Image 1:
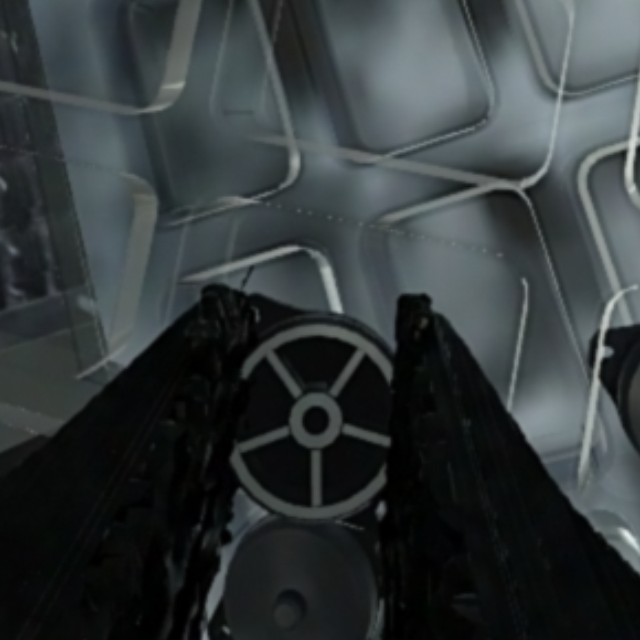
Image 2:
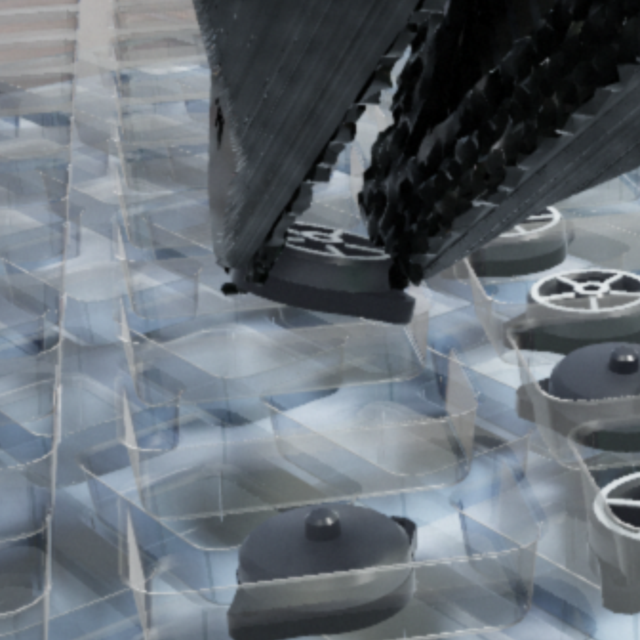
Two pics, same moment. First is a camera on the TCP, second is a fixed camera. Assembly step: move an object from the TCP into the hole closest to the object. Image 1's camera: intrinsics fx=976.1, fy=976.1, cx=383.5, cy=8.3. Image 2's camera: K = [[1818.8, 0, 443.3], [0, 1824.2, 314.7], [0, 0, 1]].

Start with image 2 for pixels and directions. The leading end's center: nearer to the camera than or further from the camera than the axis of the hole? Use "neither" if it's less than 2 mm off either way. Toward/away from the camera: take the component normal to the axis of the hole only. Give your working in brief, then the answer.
Image 2: leading end at [311, 291], hole at [295, 386]
Image 1: leading end at [316, 407], hole at [338, 335]
Let g be the gap along the axis, d the offset away from image 2's camera, and s the offset to the right in image 2
s ≈ 2.8 mm
In image 2 it looks 10.8 mm out along the axis: 0.92 g + 0.39 d = 10.8
In image 1 it looks 5.3 mm out along the axis: 0.31 g - 0.69 d - 0.66 s = 5.3
Solving: g = 13.5 mm, d = -4.3 mm
Answer: nearer
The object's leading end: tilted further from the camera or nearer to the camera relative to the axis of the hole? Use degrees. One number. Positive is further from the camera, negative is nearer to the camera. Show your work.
If it were straight, the object would be seen about 70° from end-on
It's seen about 78° from end-on
Its tail end leans 78 - 70 = 8° further from the camera, so its leading end points nearer to the camera
Answer: -8
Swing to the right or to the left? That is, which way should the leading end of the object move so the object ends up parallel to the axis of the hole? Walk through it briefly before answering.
Leading end at [311, 291]
10 mm back along its center line: [327, 208]
If it were straight, that would be at [305, 210]
The difference has a component of 22.1 px to the right
At about 8.68 px/mm, that's 22.1 / 8.68 = 2.5 mm
Its tail end leans asin(2.5 / 10) = 14° that way, so its leading end points to the left
Answer: right
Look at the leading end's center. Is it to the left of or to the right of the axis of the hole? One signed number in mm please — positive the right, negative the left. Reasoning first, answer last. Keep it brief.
Leading end at [311, 291], hole at [295, 386]
Gap along the axis ≈ 13.6 mm
Pushed straight in, it lands at [319, 398]
Its miss has a component of 23.1 px to the right
Scale that way ≈ 8.31 px/mm
Offset = 23.1 / 8.31 = 2.8 mm
Answer: 2.8
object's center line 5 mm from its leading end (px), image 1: [316, 417]
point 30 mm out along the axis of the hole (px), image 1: [244, 393]
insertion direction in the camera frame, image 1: [0.23, 0.16, 0.96]
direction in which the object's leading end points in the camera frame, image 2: [-0.20, 0.96, 0.21]
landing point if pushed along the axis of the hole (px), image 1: [351, 379]
